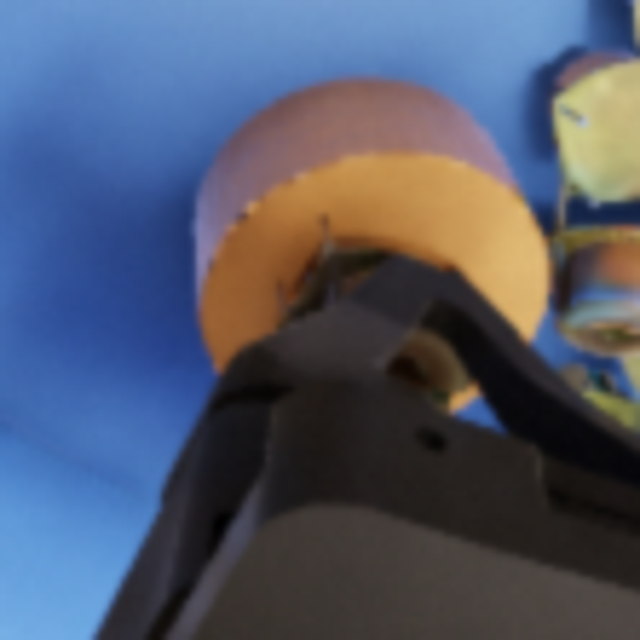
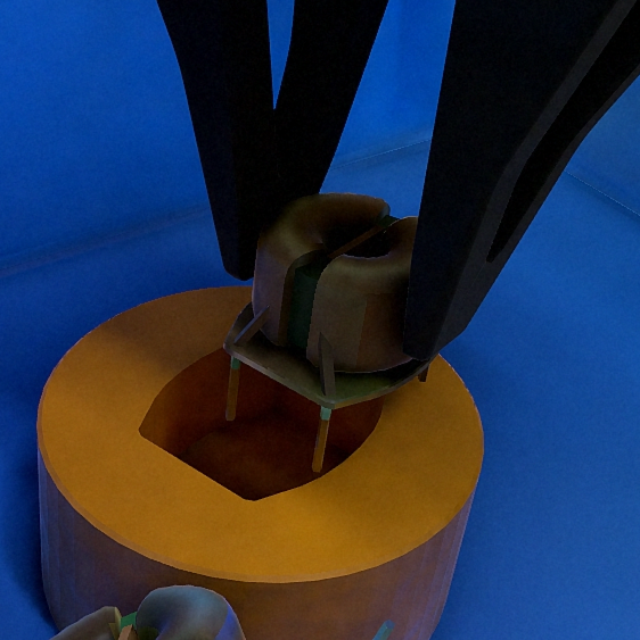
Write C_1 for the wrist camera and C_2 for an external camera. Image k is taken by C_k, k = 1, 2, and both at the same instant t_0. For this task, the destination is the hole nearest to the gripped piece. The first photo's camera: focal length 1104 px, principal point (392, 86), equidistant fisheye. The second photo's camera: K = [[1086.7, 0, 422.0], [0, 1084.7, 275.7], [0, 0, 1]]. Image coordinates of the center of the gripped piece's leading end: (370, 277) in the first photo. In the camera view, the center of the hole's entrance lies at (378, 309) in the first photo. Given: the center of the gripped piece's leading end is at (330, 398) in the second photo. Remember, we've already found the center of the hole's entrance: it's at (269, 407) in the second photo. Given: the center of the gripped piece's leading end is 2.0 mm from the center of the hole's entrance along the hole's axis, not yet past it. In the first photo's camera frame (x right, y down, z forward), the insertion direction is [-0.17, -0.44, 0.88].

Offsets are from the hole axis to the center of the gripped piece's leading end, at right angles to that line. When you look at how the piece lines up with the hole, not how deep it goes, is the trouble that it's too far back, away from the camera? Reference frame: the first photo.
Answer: No

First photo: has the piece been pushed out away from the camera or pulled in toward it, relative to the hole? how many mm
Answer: pulled in toward the camera, 9.0 mm

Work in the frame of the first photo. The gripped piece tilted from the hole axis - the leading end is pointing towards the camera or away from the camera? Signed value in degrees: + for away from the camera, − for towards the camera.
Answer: 0.7
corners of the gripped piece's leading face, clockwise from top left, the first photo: (322, 211), (463, 270), (415, 337), (275, 284)
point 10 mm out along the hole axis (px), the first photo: (388, 343)
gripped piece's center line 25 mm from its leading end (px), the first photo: (393, 367)
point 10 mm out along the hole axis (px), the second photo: (275, 355)
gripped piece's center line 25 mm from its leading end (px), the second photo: (353, 258)
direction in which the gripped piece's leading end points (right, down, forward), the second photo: [-0.17, 0.84, 0.52]
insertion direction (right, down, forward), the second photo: [-0.16, 0.83, 0.54]
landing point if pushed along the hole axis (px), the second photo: (328, 408)
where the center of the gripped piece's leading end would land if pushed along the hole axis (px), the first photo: (369, 271)
